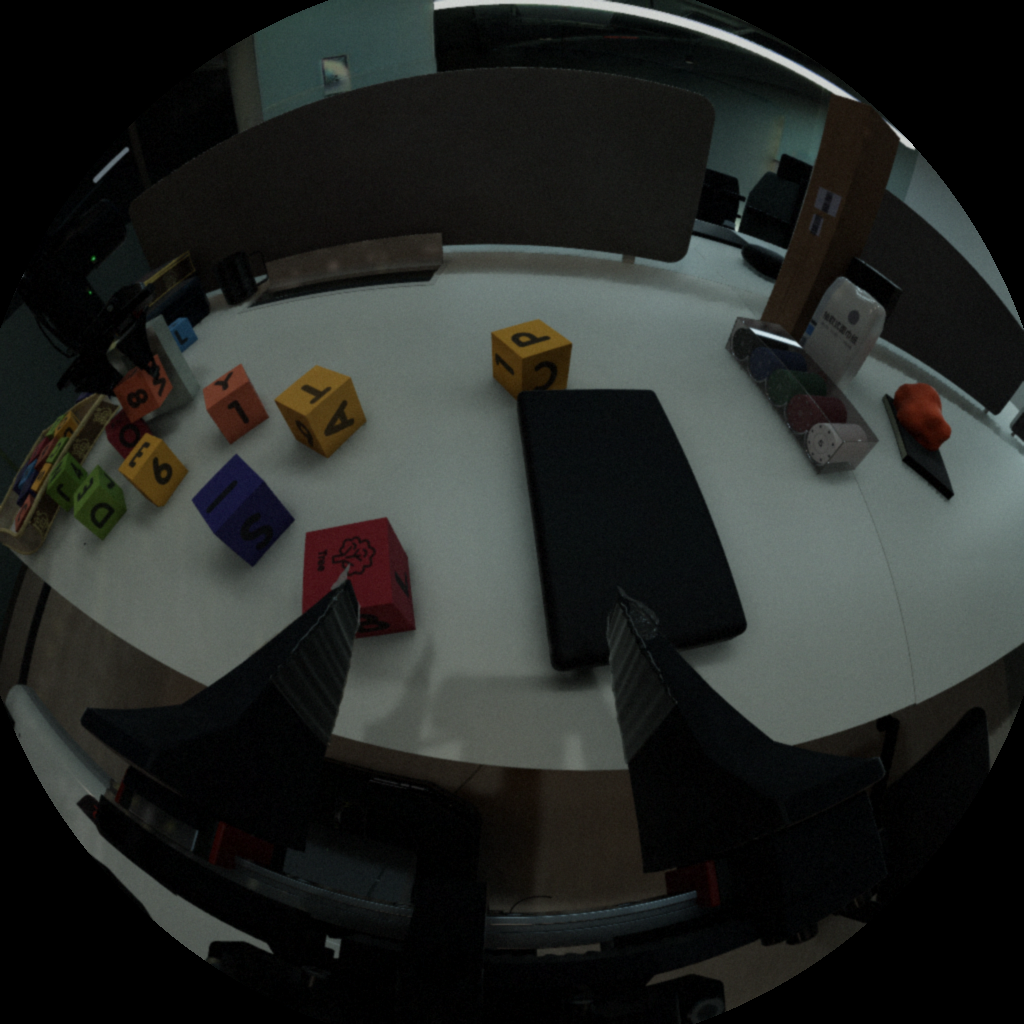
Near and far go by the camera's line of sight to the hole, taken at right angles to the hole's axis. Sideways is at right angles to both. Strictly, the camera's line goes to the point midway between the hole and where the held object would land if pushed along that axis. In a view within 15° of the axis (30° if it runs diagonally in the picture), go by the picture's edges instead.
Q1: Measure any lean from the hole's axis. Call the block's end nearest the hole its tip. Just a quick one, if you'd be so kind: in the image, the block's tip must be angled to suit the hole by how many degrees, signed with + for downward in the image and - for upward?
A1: -4°

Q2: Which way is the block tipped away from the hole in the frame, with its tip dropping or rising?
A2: dropping

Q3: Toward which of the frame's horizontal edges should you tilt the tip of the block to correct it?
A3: Toward the top edge

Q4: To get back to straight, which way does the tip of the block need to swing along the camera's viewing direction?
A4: Toward the camera

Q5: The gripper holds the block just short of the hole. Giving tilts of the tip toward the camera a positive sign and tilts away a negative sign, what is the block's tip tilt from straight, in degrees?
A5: -11°

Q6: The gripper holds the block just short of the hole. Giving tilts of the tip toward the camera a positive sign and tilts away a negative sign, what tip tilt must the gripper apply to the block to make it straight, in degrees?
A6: +11°

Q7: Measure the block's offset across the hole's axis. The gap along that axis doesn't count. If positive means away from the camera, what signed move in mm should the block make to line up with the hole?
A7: +8.6 mm

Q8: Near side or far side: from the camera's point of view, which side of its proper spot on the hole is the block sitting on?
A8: Near side

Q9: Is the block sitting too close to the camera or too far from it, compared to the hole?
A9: Too close

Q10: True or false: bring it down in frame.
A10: False

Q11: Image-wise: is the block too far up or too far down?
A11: Too far down

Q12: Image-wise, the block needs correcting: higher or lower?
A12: Higher
